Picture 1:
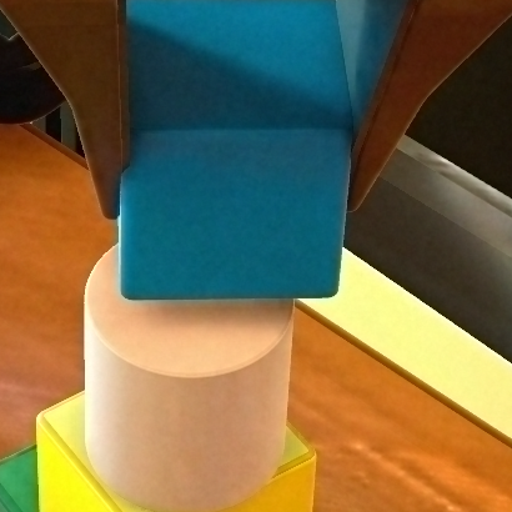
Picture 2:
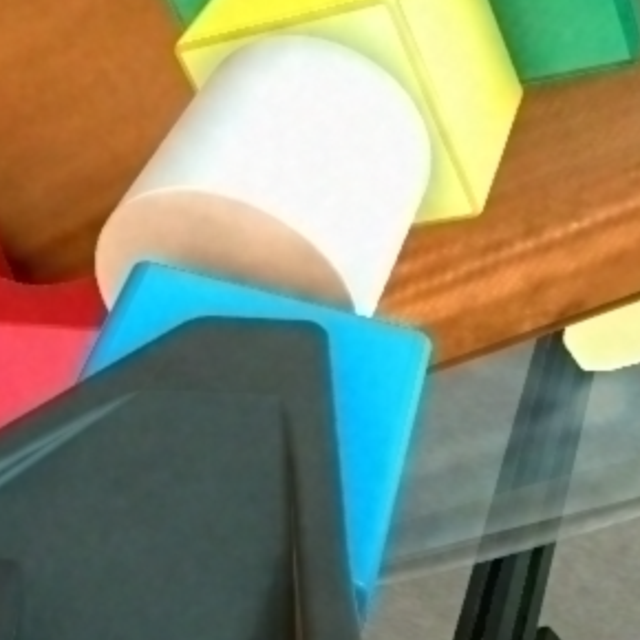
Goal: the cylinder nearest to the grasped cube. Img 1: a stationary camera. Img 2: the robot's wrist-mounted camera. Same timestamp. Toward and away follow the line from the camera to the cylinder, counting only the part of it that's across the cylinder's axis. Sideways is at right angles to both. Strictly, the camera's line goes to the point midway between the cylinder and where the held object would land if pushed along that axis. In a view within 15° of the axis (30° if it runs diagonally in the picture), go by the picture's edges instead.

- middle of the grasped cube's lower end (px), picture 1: [224, 229]
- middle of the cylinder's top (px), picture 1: [189, 296]
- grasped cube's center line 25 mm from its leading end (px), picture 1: [230, 84]
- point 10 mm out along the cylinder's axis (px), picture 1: [191, 245]
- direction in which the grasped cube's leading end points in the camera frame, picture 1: [-0.04, 0.75, 0.65]
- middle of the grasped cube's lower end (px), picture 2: [268, 395]
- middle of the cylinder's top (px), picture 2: [223, 304]
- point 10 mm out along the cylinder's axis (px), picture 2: [186, 370]
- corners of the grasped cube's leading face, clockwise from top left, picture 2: [133, 254], [436, 331], [385, 517], [126, 450]
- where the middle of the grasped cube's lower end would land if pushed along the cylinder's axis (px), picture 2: [286, 359]
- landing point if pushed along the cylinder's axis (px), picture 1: [223, 257]
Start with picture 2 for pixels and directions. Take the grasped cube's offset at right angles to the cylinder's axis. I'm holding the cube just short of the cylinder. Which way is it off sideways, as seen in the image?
Right.
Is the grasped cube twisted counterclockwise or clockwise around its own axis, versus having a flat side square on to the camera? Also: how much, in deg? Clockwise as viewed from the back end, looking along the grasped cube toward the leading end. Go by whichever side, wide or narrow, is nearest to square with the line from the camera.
counterclockwise, 7 degrees
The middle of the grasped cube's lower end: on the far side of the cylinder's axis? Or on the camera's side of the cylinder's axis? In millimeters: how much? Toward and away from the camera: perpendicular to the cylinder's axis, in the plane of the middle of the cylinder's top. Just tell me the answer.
far side, 3.1 mm
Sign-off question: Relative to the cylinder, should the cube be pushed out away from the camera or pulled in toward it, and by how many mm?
In toward the camera, 3.1 mm
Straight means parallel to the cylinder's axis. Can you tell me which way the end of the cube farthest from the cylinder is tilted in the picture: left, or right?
Right
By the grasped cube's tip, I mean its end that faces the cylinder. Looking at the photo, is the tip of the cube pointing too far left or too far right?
It's pointing too far left.
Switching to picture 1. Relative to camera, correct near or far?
Near
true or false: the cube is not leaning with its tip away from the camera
true
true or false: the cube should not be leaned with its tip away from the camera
false
